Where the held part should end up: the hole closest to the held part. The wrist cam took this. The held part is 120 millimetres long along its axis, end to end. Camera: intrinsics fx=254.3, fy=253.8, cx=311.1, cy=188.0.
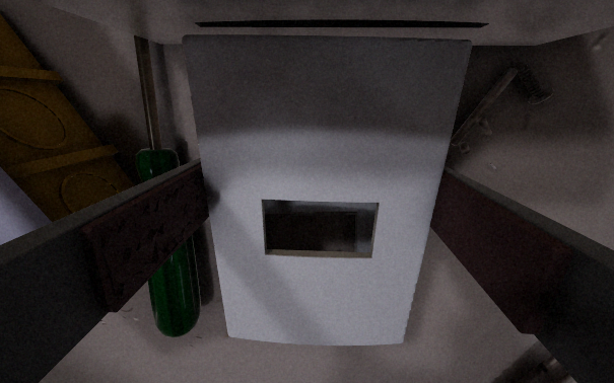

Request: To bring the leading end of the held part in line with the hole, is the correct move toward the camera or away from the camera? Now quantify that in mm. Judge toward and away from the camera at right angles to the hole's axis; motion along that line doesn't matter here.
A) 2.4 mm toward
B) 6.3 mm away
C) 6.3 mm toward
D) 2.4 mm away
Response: D
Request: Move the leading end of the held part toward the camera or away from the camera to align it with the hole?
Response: Away
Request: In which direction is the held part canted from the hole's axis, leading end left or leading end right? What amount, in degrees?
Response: Right, 1°
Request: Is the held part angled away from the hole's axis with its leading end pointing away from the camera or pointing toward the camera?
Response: Toward
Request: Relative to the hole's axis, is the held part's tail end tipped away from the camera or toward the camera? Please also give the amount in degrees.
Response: Away, 3°
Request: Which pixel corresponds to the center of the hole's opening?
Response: [339, 23]
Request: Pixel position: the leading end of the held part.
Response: [325, 37]
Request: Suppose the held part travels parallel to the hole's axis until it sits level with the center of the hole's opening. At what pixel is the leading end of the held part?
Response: [326, 21]
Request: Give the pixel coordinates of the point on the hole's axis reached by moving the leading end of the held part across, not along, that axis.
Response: [339, 38]
